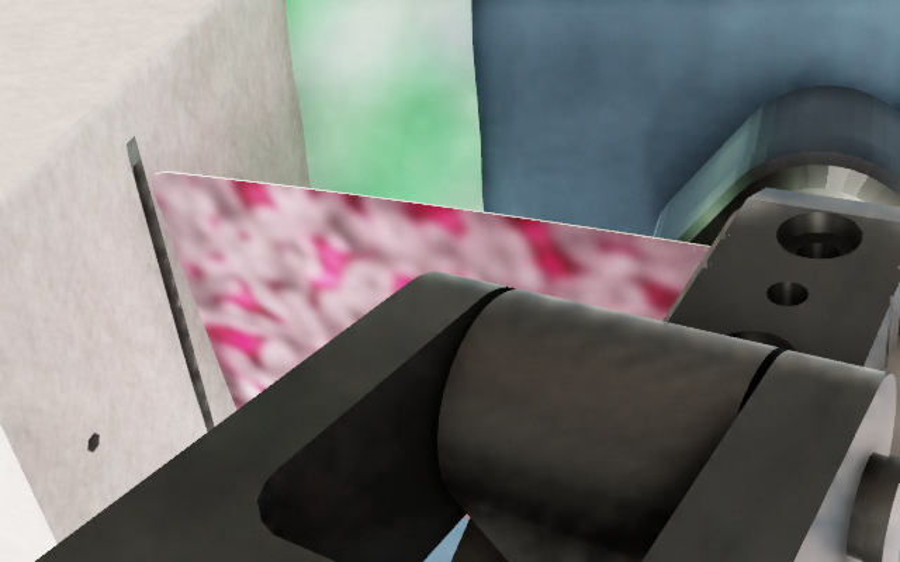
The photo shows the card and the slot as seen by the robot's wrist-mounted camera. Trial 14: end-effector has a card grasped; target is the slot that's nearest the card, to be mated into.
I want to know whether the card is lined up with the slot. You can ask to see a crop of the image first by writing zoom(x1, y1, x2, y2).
zoom(0, 50, 490, 540)
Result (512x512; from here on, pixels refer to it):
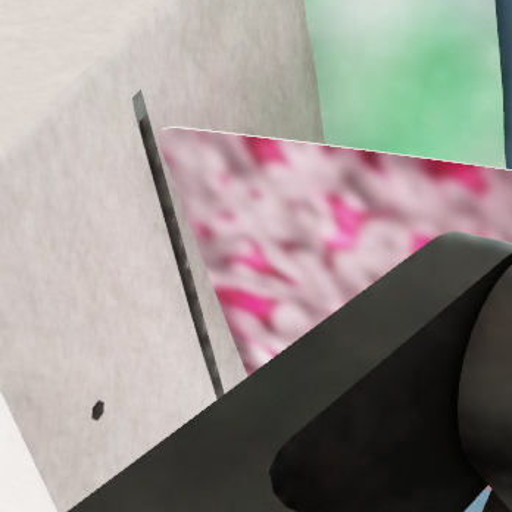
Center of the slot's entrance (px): (189, 289)
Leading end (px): (217, 295)
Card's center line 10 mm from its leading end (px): (276, 308)
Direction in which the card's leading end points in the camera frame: [-0.89, -0.16, 0.42]
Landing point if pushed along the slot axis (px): (183, 288)
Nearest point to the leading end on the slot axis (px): (223, 296)
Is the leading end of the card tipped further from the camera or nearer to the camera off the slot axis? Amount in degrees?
Further, 10 degrees
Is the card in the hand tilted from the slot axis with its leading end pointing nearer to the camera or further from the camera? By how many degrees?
Further, 10 degrees
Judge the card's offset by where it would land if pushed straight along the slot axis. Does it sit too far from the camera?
No.
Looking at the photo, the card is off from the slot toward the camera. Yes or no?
Yes
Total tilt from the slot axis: 10 degrees
